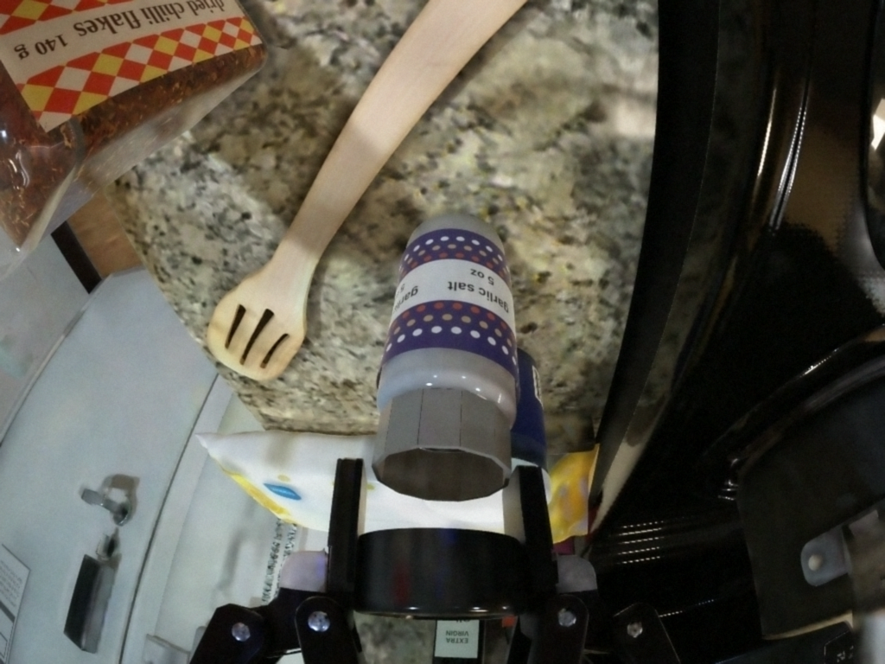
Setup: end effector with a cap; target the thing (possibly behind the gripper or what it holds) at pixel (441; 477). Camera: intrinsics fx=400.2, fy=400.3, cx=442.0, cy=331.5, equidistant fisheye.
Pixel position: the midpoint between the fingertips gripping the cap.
(438, 470)
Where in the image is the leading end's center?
(437, 544)
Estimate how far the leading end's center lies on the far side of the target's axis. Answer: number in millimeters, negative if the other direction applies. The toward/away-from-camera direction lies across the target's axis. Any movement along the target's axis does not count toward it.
6.9
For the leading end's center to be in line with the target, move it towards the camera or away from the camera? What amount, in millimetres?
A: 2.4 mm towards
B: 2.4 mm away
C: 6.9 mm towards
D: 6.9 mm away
C
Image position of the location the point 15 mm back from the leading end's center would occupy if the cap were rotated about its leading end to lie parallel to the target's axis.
(433, 596)
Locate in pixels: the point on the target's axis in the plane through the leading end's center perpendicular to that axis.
(437, 538)
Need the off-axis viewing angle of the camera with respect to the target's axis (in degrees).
66.2
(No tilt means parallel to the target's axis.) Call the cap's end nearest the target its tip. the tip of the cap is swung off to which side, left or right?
left
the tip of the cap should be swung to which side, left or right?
right
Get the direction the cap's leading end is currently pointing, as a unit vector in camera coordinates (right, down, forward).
[-0.02, -0.73, 0.68]
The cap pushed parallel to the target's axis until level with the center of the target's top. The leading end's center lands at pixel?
(441, 487)
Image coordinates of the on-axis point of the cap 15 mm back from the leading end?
(438, 596)
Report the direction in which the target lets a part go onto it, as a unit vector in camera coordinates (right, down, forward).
[0.06, -0.71, 0.70]
